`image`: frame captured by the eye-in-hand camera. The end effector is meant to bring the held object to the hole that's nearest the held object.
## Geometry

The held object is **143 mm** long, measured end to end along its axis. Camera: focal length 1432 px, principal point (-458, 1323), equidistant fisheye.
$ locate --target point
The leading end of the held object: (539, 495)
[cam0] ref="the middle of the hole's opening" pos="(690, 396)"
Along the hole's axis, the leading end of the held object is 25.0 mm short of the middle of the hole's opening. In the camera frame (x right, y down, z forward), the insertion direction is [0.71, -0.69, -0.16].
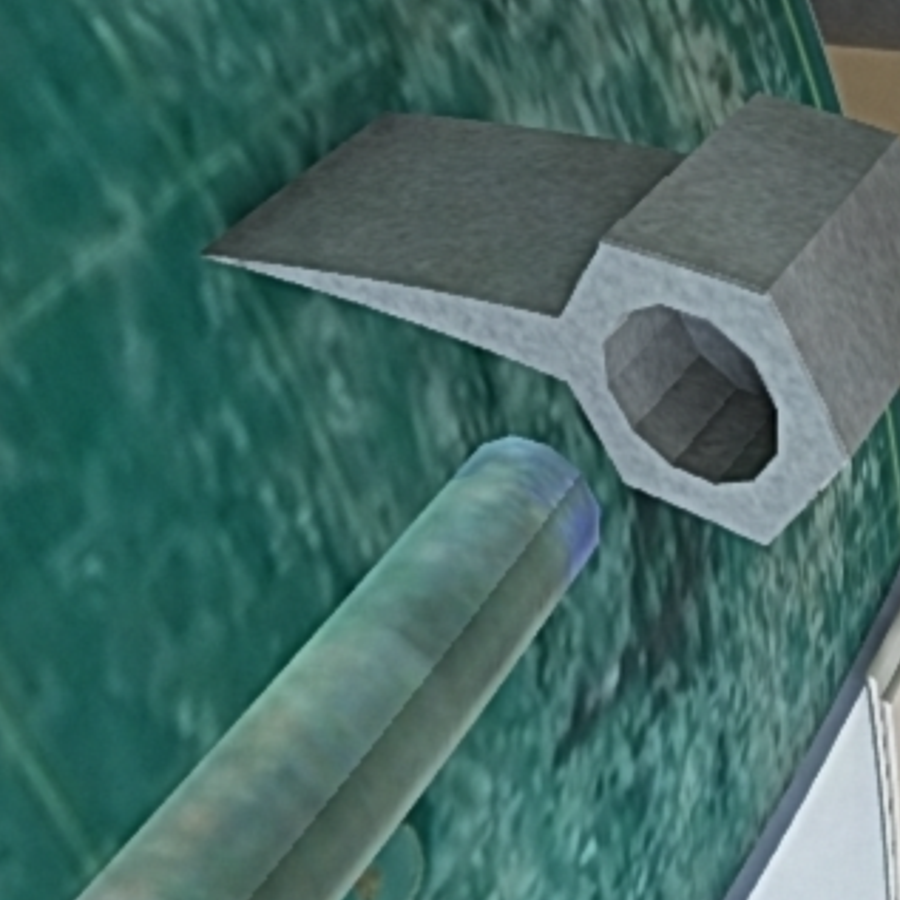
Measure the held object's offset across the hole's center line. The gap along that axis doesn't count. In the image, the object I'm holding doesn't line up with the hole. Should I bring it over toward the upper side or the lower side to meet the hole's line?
lower
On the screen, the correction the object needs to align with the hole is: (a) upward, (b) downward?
(b) downward
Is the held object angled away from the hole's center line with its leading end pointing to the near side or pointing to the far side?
Far side
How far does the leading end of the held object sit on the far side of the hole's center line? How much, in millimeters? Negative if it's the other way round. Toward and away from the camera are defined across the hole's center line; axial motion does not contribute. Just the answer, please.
-5.0
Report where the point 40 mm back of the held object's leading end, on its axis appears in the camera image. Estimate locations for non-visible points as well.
(251, 855)
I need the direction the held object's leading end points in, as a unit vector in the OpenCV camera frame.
[0.69, -0.72, 0.08]
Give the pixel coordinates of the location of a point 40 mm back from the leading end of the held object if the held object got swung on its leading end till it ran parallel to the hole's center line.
(163, 887)
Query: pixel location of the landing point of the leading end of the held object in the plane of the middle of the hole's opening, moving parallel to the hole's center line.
(689, 331)
